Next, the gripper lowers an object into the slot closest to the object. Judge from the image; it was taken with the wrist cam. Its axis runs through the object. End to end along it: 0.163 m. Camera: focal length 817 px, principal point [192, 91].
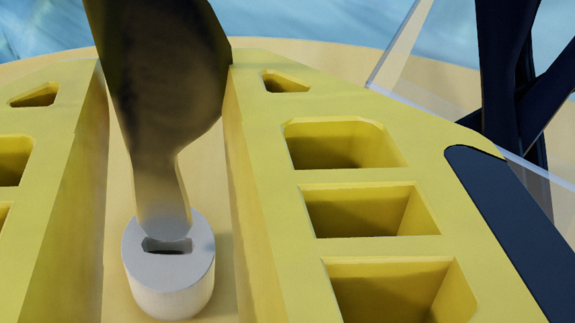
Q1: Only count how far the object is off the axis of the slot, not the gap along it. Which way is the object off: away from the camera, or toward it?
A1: toward
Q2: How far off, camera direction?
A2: 2.1 mm too close to the camera.
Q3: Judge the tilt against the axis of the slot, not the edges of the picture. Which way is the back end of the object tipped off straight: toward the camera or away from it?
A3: The back end is tipped toward the camera.
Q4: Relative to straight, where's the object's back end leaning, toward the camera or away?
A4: It's leaning toward the camera.
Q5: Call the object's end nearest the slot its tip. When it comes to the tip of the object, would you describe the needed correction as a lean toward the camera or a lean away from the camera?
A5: Toward
